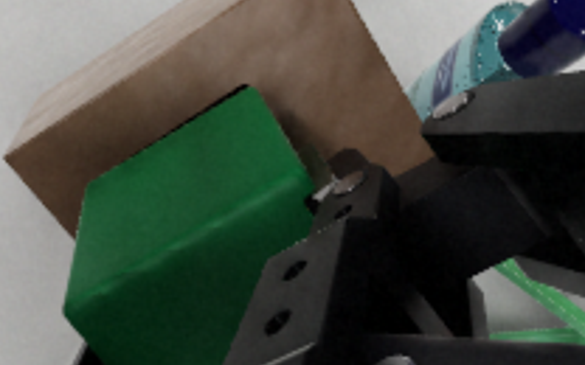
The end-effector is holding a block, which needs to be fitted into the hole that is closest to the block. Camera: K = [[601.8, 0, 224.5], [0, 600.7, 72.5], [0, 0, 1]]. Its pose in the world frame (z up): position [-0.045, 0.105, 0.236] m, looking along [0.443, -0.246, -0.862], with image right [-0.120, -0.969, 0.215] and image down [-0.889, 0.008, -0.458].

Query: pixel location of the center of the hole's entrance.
[218, 203]
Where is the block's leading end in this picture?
[217, 206]
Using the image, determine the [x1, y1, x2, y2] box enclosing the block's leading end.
[83, 82, 340, 318]
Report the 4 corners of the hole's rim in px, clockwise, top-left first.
[87, 184], [246, 80], [340, 220], [193, 312]
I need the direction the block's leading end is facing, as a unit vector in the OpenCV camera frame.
[-0.13, -0.28, 0.95]
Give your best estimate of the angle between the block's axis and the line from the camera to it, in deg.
30 degrees
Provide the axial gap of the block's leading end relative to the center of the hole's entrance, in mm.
7.4 mm
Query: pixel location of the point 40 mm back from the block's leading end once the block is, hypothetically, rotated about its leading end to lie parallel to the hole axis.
[237, 304]
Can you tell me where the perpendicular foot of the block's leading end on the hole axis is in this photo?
[221, 216]
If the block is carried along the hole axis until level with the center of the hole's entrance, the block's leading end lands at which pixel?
[214, 193]
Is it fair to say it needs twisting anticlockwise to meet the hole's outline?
Yes
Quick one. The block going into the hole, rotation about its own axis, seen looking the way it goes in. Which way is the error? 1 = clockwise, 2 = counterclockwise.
1
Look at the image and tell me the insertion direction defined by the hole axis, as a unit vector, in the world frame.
[0.68, -0.13, -0.72]
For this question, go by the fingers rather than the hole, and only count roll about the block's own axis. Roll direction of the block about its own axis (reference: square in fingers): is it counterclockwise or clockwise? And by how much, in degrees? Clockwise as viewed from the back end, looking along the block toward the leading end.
clockwise, 7 degrees
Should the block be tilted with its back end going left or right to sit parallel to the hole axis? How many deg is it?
left, 1 degree
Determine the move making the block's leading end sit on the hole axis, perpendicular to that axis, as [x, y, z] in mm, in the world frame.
[-2.2, -1.1, -1.9]
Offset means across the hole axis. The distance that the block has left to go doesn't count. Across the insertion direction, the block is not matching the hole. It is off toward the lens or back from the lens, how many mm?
Toward the lens, 3.1 mm.
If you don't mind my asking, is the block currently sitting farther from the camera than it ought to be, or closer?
closer
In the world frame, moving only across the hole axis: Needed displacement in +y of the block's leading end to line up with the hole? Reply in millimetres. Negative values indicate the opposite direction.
-1.1
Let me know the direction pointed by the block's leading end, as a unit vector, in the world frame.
[0.69, -0.11, -0.72]
